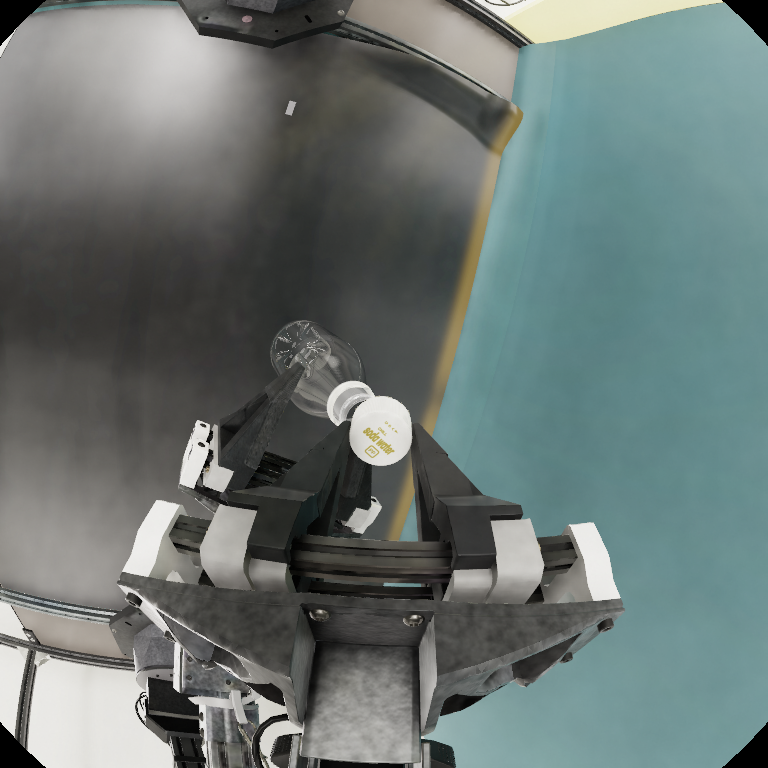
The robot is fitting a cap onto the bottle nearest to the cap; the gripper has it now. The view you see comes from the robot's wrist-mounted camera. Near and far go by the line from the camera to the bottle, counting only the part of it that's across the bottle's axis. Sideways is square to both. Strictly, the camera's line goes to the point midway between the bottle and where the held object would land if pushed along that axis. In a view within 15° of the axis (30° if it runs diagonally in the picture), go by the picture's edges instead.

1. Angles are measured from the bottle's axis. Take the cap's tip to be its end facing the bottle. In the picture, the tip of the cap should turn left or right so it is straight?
left
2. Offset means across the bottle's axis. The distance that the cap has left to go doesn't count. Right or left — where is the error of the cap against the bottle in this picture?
Right
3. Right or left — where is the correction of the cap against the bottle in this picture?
Left
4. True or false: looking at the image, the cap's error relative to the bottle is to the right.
True
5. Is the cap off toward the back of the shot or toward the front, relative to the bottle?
Toward the front
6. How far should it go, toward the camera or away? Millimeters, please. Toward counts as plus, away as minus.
-6.0 mm
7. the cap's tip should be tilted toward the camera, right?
yes
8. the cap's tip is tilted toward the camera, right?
no
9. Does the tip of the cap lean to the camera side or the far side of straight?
It leans to the far side, by 17°.
